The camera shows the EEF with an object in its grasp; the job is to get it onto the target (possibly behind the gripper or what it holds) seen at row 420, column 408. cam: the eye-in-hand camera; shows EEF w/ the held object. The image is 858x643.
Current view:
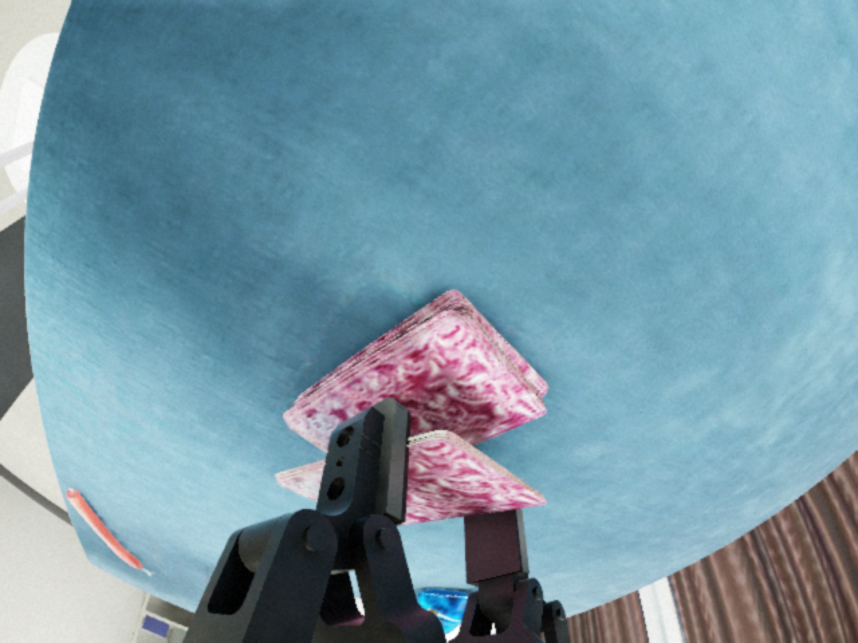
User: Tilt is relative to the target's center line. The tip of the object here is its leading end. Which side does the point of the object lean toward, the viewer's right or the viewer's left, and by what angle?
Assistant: The viewer's right, 5.9°
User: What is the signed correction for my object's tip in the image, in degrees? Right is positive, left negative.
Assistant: -5.9°
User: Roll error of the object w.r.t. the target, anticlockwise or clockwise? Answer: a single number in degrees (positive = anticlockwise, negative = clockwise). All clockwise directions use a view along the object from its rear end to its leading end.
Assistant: 0.9
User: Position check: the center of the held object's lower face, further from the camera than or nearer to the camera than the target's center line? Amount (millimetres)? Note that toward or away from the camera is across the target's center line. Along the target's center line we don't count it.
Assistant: further, 9 mm
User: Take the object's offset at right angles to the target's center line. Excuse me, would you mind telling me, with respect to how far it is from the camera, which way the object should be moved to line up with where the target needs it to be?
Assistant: Nearer the camera
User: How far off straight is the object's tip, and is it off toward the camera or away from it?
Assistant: 11.3°, toward the camera
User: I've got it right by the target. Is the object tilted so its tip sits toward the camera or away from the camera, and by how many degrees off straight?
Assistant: Tip toward the camera, 11.3°
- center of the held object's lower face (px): (404, 488)
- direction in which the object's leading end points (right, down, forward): [0.13, -0.72, 0.69]
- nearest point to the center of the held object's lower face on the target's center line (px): (404, 475)
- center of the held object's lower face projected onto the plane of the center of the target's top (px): (407, 434)
